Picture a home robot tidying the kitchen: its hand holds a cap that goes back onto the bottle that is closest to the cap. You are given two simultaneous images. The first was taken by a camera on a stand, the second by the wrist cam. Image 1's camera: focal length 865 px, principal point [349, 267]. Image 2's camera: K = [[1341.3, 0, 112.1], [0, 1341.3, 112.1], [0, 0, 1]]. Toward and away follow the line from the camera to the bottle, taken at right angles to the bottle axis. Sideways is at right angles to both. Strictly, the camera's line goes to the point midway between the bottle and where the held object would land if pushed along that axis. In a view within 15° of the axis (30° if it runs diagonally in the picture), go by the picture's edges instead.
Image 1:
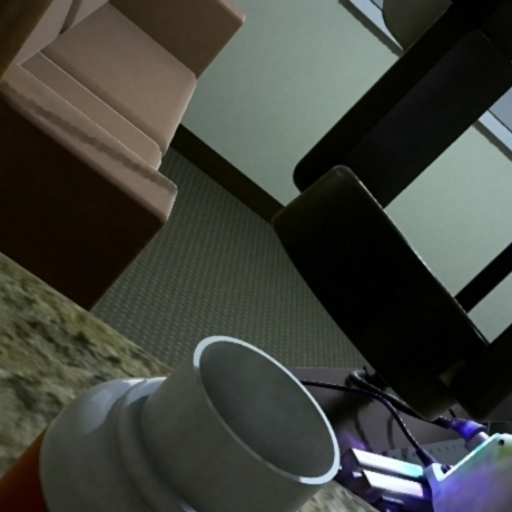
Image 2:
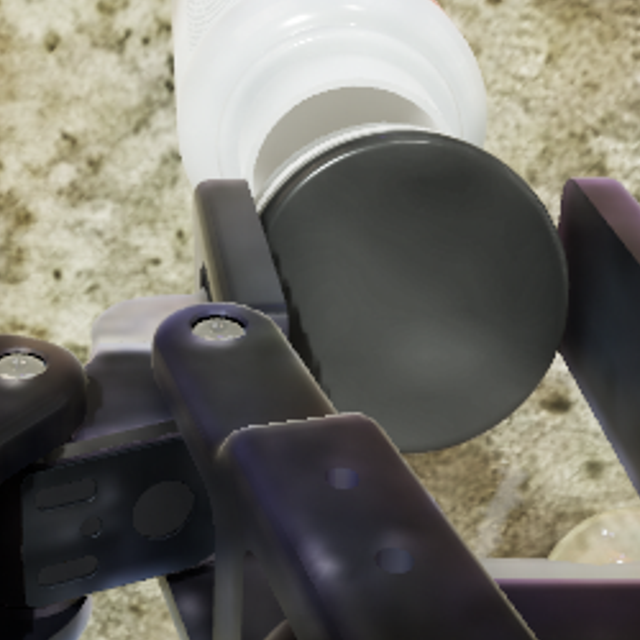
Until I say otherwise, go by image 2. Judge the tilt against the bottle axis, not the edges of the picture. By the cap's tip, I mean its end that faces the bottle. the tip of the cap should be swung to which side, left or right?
right

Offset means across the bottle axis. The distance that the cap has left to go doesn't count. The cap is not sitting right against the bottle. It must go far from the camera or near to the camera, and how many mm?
Near to the camera, by 4 mm.

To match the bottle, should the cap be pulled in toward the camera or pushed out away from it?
Pulled in

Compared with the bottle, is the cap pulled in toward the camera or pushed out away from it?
Pushed out

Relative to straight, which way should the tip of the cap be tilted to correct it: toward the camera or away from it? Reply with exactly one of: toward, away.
toward

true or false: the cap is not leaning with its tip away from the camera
false

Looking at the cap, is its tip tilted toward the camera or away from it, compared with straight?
away
